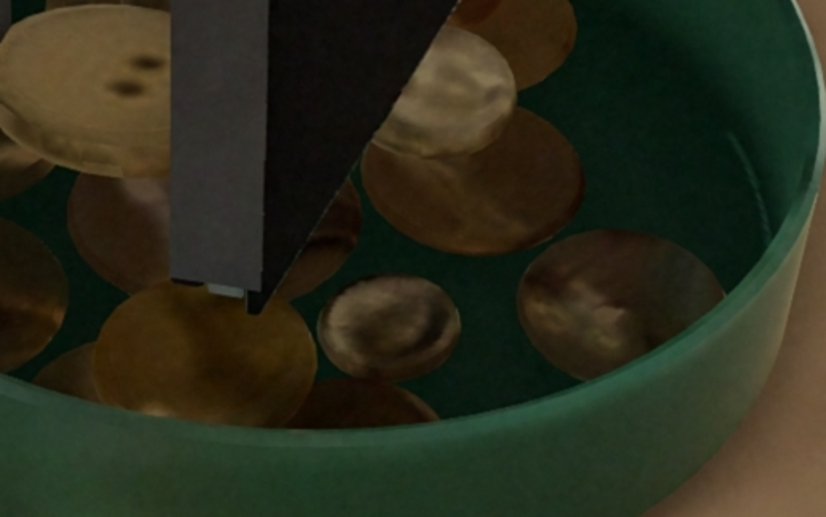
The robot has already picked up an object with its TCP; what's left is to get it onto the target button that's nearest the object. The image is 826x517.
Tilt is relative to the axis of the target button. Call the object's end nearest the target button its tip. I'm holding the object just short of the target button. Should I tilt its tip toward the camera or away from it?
Away from the camera.
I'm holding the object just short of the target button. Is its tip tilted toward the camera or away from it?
Toward the camera.
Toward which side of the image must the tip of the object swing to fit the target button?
Right
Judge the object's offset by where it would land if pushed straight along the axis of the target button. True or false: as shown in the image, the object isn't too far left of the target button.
False
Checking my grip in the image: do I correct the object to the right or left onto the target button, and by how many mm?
Right, 6 mm
